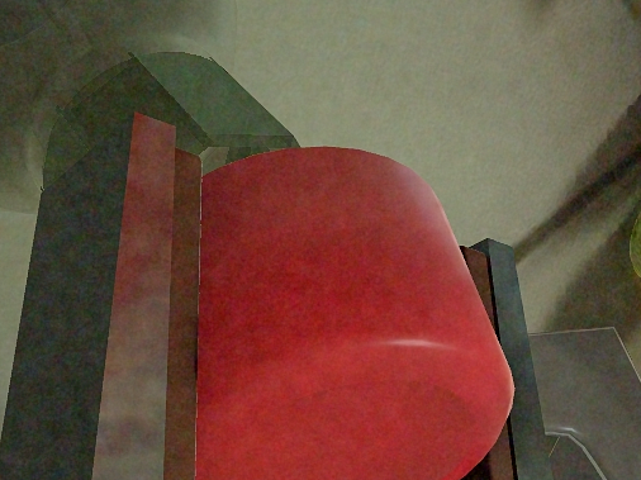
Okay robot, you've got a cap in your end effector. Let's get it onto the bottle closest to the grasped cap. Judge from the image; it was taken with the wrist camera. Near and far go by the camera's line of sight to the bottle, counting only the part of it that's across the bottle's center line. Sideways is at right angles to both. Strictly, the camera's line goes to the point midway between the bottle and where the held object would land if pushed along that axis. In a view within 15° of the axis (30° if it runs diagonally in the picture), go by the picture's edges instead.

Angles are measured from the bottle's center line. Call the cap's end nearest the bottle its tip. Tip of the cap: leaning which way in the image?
Right

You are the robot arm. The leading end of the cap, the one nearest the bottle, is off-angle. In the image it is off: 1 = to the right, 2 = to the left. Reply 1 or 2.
1

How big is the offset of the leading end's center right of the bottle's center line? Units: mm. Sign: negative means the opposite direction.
3.6

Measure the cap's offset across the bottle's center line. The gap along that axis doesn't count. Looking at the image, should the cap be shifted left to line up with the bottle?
Yes

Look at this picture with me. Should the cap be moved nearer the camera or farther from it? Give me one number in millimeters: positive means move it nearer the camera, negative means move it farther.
-3.3 mm

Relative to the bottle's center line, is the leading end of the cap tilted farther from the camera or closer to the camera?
Closer
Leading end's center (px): [282, 251]
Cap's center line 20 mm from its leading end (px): [331, 432]
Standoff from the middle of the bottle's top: 10.3 mm
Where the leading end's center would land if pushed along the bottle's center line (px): [233, 197]
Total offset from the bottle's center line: 4.9 mm
